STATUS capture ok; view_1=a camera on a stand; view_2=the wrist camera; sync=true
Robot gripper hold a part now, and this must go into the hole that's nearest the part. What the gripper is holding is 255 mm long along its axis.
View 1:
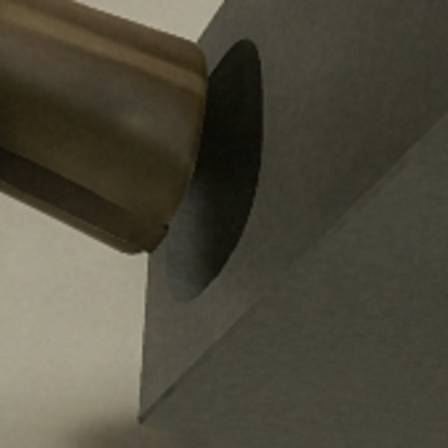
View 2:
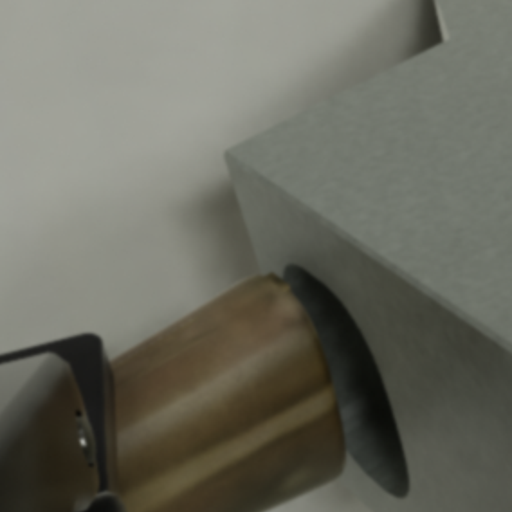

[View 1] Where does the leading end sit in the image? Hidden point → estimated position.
(174, 153)

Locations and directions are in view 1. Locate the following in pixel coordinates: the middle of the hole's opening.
(211, 168)

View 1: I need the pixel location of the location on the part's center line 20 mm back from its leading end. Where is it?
(39, 96)

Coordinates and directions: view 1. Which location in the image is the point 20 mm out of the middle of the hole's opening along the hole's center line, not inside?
(71, 121)

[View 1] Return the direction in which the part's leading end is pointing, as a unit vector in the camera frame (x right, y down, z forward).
[0.92, 0.35, 0.18]

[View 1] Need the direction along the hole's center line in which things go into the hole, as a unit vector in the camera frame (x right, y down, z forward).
[0.93, 0.29, 0.21]

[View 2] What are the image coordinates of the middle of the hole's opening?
(345, 383)

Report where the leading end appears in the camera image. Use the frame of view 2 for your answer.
(306, 373)

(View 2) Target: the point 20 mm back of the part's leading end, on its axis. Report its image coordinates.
(180, 438)

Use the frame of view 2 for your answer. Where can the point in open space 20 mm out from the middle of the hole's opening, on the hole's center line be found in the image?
(224, 456)

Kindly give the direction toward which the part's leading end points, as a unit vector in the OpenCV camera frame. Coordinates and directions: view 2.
[0.80, -0.37, 0.46]

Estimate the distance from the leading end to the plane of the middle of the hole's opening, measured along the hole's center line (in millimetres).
4 mm

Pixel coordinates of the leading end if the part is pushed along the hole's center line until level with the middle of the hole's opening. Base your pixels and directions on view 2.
(331, 358)

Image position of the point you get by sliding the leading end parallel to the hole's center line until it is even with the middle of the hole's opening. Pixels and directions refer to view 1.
(202, 162)

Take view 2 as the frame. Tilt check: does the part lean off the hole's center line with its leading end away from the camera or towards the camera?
away

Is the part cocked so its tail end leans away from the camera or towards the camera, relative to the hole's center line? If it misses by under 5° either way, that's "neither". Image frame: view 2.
neither

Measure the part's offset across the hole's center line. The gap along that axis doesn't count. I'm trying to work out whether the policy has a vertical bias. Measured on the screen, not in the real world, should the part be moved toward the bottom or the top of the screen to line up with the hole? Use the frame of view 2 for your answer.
Bottom

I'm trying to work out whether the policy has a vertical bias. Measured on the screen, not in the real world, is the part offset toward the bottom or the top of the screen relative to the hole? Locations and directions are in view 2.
Top

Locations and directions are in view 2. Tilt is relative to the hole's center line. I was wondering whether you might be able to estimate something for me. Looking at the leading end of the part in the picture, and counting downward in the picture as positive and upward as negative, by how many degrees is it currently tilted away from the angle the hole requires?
+3°

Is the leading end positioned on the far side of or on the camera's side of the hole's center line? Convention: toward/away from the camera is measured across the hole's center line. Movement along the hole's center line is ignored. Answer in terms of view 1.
far side
